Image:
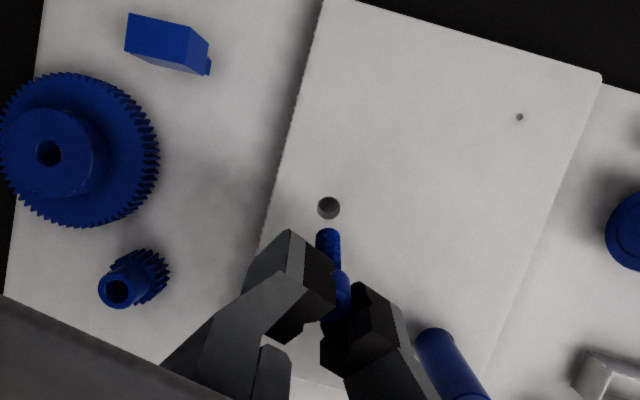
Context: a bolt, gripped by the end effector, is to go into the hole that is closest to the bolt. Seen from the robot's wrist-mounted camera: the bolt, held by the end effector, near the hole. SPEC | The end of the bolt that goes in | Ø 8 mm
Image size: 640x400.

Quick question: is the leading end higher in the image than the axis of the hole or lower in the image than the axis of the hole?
lower
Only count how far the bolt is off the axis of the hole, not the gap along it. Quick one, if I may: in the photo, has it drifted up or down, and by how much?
Down, 6 mm
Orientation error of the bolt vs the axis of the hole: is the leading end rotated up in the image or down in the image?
up
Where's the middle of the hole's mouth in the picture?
[328, 208]
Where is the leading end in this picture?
[327, 237]
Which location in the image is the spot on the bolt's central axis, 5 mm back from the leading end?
[327, 246]
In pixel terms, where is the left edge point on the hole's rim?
[316, 208]
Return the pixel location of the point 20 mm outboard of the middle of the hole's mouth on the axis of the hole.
[328, 218]
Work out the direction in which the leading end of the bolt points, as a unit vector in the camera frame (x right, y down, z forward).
[0.03, -0.52, 0.85]
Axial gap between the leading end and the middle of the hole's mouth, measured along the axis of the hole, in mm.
Can't tell exactly from nearly end-on: about 17 to 30 mm. A look from the side would settle it.
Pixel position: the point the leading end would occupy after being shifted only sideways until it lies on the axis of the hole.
[328, 219]
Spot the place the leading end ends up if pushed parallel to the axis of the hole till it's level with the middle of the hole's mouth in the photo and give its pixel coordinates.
[328, 223]
